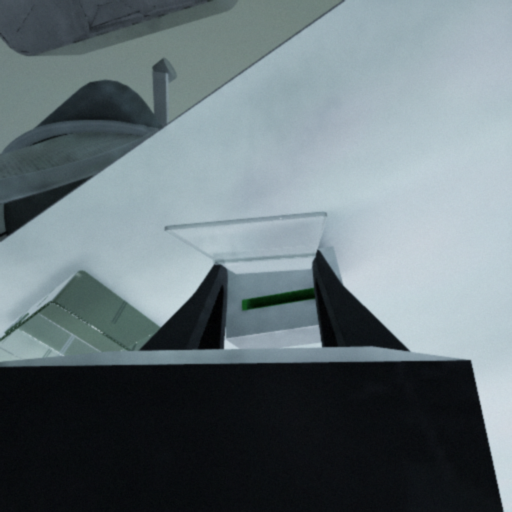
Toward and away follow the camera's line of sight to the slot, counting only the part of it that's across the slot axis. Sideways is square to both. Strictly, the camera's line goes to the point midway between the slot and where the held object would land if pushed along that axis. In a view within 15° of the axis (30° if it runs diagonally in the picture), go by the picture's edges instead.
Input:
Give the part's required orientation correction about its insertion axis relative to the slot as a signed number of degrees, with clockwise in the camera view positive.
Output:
-5°
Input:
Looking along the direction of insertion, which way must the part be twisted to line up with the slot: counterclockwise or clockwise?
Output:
counterclockwise
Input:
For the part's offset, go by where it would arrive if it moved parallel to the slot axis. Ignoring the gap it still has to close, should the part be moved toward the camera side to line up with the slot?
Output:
Yes
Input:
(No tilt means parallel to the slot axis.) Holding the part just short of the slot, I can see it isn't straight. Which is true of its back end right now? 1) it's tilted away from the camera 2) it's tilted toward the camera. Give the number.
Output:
2
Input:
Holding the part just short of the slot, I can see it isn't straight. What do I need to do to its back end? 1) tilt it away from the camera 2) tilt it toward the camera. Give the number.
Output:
1
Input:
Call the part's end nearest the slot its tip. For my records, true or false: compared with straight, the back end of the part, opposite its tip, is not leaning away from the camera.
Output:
True
